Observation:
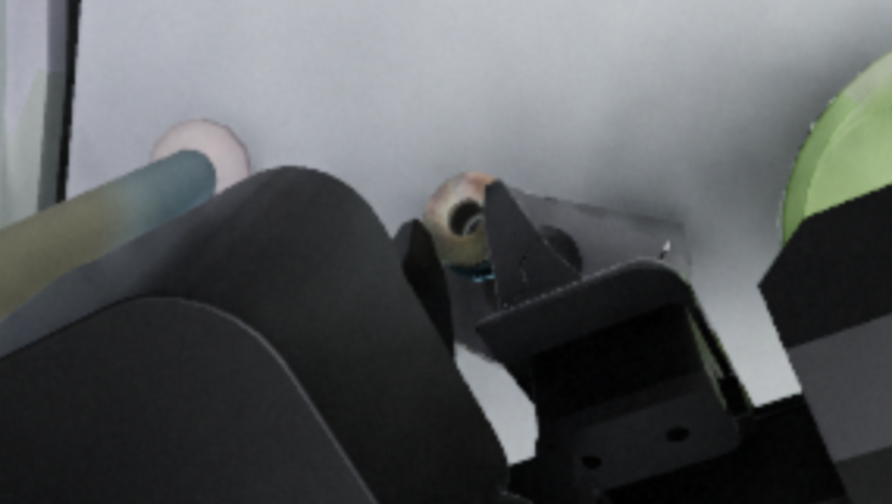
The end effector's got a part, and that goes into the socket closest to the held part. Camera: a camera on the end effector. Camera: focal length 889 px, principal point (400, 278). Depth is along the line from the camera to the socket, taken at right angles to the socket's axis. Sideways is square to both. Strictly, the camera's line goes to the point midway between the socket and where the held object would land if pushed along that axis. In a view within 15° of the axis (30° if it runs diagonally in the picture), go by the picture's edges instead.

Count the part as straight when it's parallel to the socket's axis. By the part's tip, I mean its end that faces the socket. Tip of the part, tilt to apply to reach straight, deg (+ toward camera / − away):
6°
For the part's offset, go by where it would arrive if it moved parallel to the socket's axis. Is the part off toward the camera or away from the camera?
away from the camera
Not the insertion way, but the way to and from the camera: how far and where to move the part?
15.0 mm closer to the camera
